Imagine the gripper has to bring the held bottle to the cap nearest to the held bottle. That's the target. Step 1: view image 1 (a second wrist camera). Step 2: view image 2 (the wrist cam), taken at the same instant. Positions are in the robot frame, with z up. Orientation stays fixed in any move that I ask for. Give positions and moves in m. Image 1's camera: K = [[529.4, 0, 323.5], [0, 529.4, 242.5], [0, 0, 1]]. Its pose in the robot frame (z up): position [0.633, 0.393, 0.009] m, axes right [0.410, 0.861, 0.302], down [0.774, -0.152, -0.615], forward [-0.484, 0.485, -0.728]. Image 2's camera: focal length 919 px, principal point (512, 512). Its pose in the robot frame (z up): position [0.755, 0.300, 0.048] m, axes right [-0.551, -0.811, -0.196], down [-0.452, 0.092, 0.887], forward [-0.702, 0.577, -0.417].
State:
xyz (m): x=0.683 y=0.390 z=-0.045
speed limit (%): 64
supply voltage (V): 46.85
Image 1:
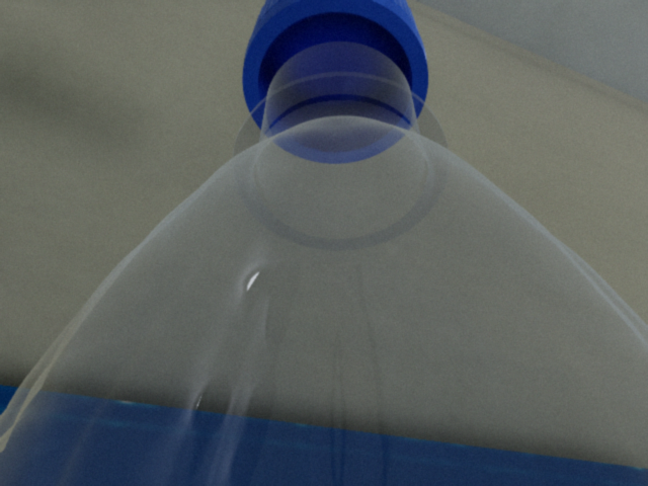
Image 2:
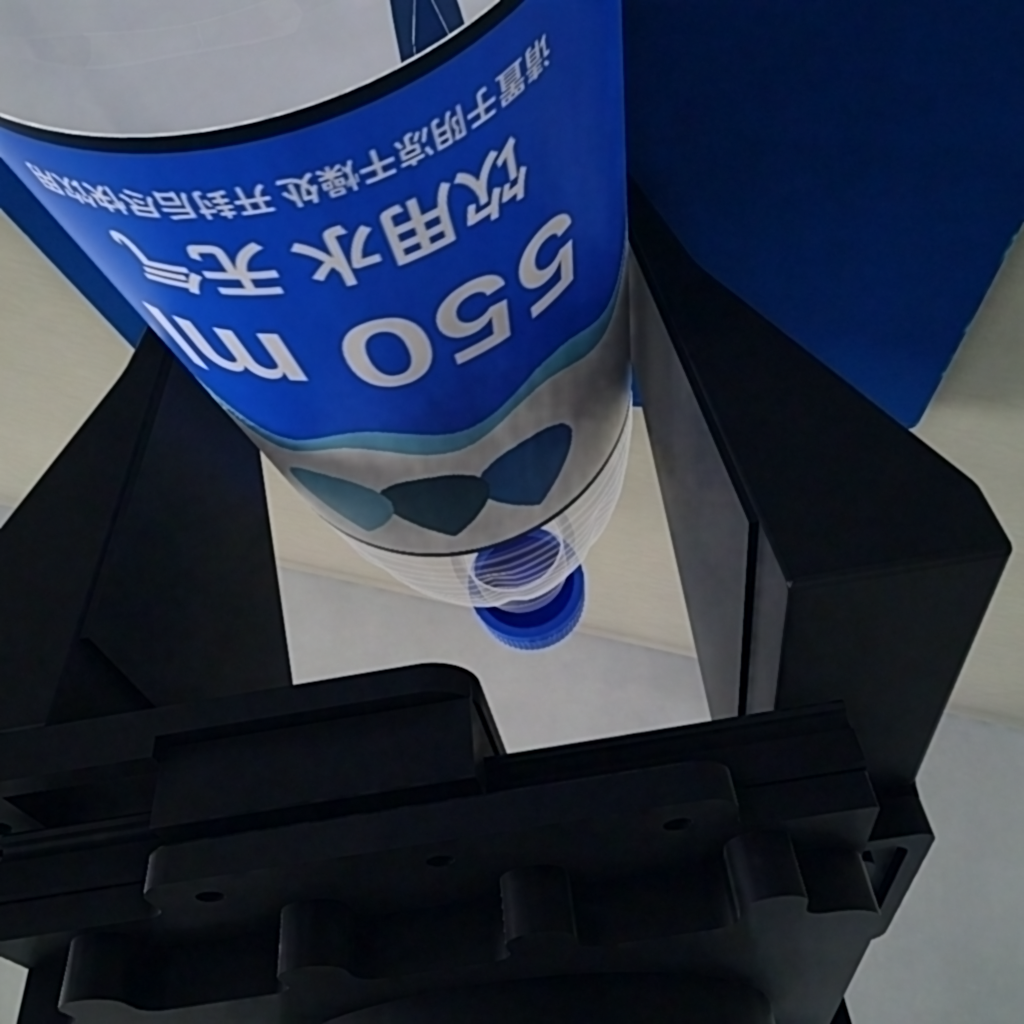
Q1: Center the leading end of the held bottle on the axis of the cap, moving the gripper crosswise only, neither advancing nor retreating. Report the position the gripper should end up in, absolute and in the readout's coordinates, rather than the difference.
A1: x=0.682 y=0.389 z=-0.042
